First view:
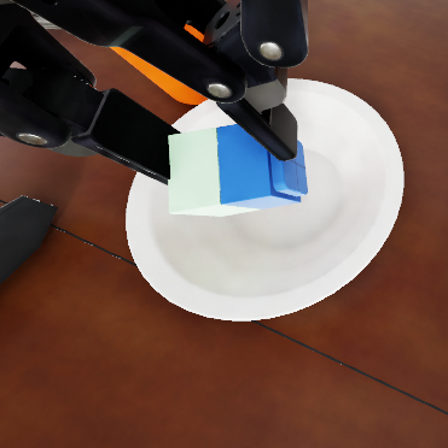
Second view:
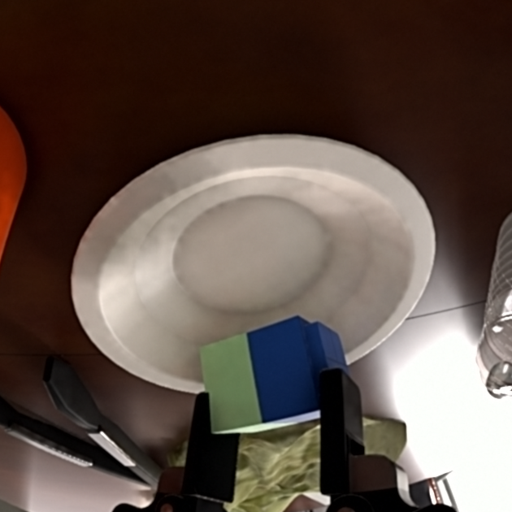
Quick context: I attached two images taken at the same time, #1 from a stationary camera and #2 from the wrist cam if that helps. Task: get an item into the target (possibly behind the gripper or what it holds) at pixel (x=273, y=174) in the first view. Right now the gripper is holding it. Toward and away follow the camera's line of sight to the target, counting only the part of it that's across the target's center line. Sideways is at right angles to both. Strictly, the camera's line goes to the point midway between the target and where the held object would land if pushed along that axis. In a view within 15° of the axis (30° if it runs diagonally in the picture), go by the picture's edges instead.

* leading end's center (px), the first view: (259, 178)
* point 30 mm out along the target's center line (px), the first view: (250, 144)
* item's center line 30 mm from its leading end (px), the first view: (220, 165)
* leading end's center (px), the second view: (266, 340)
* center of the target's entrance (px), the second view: (263, 310)
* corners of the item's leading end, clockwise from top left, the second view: (199, 347), (298, 314), (328, 332), (242, 359)
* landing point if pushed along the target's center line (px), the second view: (262, 321)
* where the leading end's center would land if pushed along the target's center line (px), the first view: (266, 185)
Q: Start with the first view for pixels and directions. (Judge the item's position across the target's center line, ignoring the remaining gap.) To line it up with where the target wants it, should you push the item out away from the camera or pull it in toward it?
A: Push out
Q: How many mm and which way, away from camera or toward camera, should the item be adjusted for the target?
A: 3.0 mm away from the camera.
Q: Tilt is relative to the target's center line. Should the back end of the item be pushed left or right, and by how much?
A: Right, 14.5°
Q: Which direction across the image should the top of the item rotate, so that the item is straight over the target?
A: Right
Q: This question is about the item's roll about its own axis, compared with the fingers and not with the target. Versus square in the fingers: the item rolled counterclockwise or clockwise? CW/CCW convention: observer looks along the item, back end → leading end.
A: clockwise
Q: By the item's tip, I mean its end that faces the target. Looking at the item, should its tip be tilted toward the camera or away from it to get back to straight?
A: toward
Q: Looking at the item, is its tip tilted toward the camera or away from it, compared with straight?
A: away
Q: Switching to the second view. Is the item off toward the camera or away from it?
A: away
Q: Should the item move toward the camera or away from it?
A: toward
